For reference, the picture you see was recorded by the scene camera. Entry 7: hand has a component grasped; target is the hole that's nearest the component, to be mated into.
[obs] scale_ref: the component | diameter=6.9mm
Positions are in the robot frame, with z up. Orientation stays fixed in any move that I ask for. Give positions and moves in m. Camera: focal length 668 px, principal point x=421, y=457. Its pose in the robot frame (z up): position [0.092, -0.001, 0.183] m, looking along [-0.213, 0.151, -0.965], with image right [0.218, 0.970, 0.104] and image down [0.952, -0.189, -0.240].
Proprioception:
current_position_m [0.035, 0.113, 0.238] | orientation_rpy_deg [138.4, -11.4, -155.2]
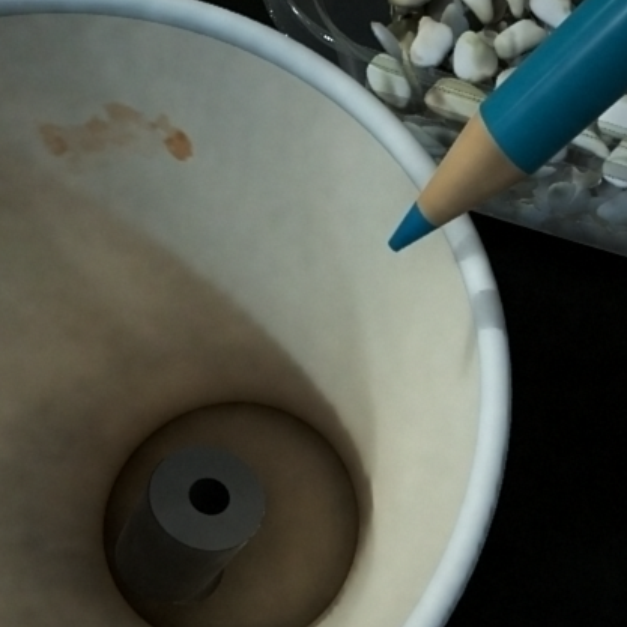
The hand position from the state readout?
[0.035, 0.113, 0.238]
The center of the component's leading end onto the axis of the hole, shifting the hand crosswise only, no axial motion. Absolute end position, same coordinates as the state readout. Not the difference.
[0.028, 0.118, 0.234]
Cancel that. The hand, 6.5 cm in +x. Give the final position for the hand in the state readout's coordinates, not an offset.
[0.100, 0.113, 0.238]
